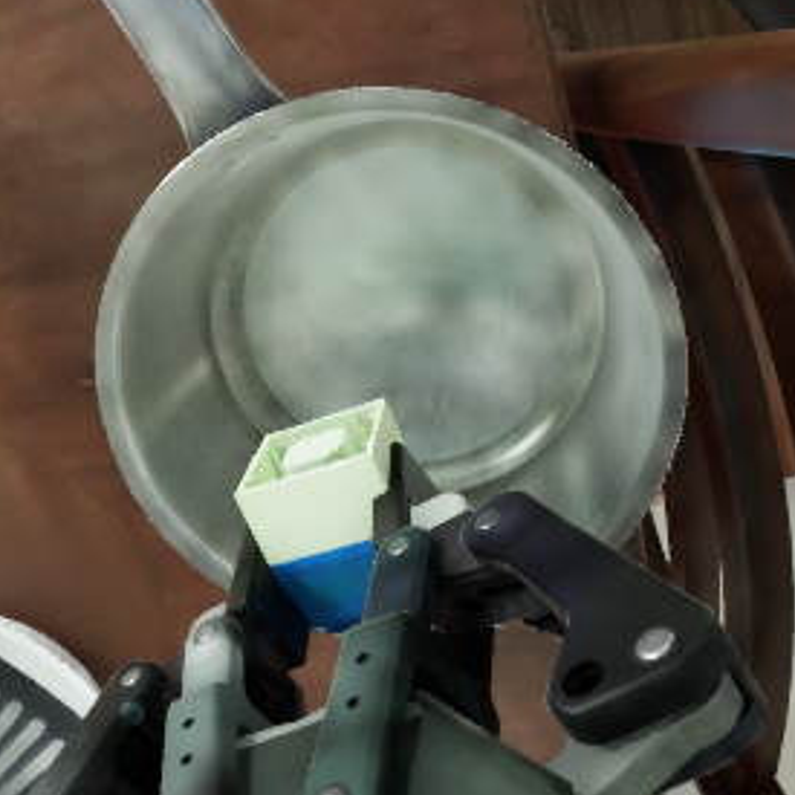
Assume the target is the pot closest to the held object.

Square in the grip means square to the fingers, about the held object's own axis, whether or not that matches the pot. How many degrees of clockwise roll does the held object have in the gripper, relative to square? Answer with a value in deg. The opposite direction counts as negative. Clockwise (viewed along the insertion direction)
11
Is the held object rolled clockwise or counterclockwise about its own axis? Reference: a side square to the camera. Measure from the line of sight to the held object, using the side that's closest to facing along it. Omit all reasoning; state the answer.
counterclockwise
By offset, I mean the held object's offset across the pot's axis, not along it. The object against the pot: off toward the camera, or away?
away
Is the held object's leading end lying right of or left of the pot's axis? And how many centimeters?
left, 0.06 cm
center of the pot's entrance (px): x=381, y=398
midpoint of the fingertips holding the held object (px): x=346, y=505
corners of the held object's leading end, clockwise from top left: x=265, y=435, x=385, y=397, x=441, y=527, x=324, y=560
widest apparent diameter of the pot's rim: 571 px
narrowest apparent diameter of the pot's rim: 528 px
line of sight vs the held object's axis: 28 degrees
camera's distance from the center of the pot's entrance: 22.3 cm
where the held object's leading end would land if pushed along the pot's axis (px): x=359, y=466
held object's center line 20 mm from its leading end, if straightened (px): x=342, y=522
